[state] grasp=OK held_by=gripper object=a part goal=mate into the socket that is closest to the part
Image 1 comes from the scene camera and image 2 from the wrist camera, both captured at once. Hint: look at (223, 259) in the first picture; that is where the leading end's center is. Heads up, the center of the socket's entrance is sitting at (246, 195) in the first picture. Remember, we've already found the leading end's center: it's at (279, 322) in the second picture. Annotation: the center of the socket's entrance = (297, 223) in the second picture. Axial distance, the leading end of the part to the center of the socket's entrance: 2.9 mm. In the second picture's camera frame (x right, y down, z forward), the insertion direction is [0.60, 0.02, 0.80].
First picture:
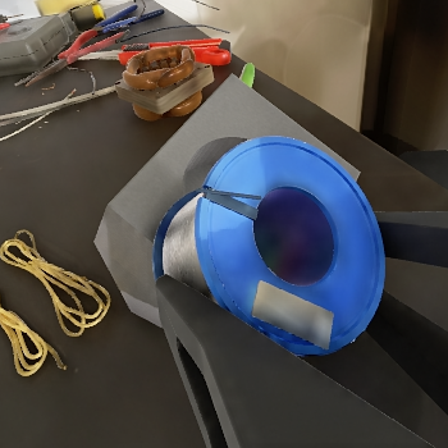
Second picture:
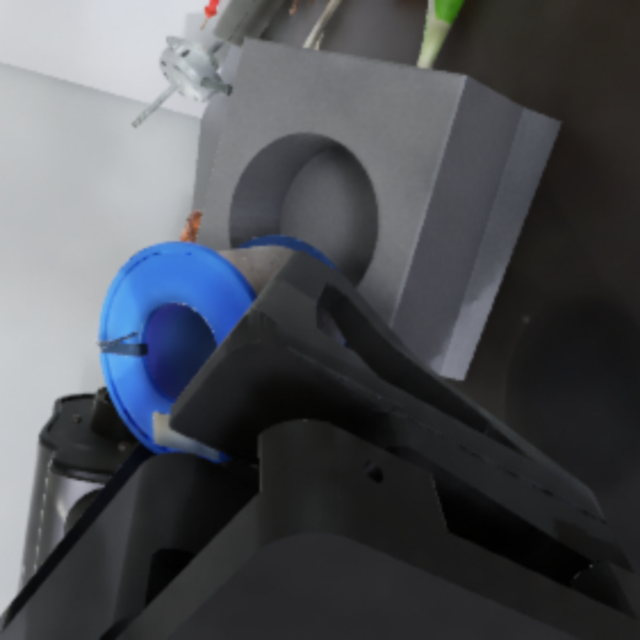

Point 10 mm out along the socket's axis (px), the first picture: (259, 184)
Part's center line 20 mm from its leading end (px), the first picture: (253, 248)
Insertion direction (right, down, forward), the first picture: [-0.31, 0.49, 0.82]
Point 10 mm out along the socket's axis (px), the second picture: (275, 222)
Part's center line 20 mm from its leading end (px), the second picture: (235, 336)
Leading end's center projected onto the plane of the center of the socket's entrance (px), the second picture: (286, 321)
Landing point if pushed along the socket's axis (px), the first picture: (220, 261)
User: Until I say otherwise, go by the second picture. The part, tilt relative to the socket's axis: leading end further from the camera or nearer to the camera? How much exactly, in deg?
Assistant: Further, 3°
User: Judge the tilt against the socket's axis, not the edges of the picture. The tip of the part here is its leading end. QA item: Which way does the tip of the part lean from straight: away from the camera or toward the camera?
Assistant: The tip leans 3° away from the camera.
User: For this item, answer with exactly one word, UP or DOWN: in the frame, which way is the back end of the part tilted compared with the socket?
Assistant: DOWN
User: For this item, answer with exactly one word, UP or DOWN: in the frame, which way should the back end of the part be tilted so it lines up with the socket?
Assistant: UP
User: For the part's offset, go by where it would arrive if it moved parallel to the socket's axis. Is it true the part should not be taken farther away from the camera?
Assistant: Yes
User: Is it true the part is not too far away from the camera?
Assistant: No
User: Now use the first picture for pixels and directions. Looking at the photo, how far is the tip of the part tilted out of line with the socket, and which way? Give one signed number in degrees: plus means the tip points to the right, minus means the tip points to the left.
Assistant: -2°
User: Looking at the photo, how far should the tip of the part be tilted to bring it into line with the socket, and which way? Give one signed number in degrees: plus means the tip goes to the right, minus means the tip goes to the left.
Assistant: 2°
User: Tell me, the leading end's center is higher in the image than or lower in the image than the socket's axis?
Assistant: Lower
